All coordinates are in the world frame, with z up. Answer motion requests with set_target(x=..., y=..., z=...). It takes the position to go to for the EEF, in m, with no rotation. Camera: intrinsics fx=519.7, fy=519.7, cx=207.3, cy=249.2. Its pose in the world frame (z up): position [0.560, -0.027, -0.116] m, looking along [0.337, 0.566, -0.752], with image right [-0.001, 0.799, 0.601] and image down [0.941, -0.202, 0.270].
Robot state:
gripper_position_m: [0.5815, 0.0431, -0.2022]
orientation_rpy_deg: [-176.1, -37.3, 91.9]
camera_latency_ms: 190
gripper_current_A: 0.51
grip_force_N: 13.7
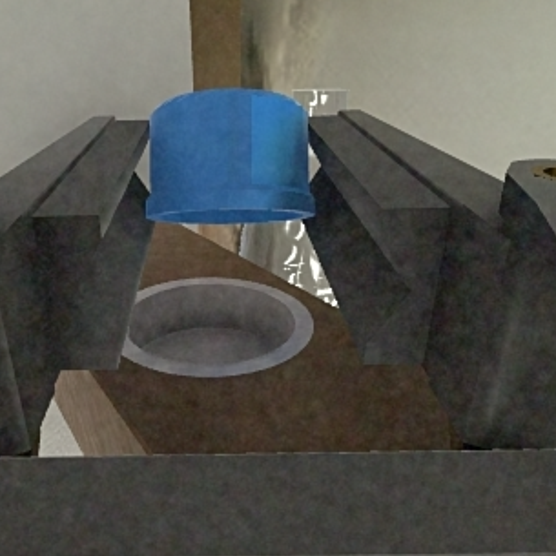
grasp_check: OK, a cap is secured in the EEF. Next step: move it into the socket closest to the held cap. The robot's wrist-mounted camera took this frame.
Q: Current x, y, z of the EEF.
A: [0.5815, 0.0431, -0.2022]
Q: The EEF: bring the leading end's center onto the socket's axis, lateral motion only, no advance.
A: set_target(x=0.5815, y=0.0423, z=-0.2080)
